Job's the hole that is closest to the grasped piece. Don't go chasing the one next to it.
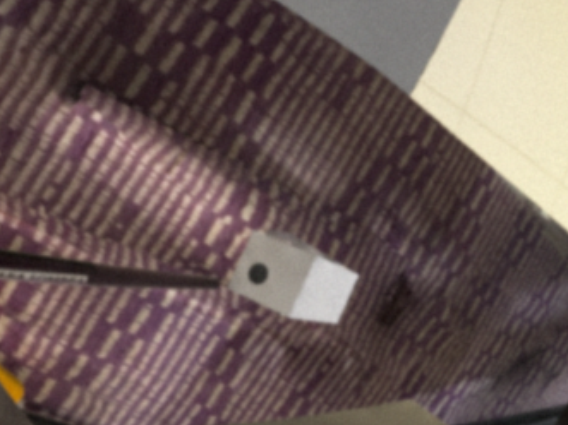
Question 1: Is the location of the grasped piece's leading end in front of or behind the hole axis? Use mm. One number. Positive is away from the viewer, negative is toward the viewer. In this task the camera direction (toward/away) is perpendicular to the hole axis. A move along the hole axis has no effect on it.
6.1
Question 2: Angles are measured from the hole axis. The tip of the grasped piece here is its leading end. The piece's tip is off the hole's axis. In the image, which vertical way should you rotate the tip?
Down
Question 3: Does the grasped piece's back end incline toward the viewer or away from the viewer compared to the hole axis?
away
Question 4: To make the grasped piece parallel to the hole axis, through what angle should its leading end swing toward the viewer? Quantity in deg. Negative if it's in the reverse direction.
-5
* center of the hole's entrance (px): (258, 273)
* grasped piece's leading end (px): (217, 283)
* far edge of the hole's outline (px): (249, 271)
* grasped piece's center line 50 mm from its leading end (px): (94, 274)
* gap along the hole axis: 11.8 mm
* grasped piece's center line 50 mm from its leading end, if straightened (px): (117, 259)
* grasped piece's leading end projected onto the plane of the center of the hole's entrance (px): (233, 287)
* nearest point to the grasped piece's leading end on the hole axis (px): (242, 269)
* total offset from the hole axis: 8.1 mm
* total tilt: 8°
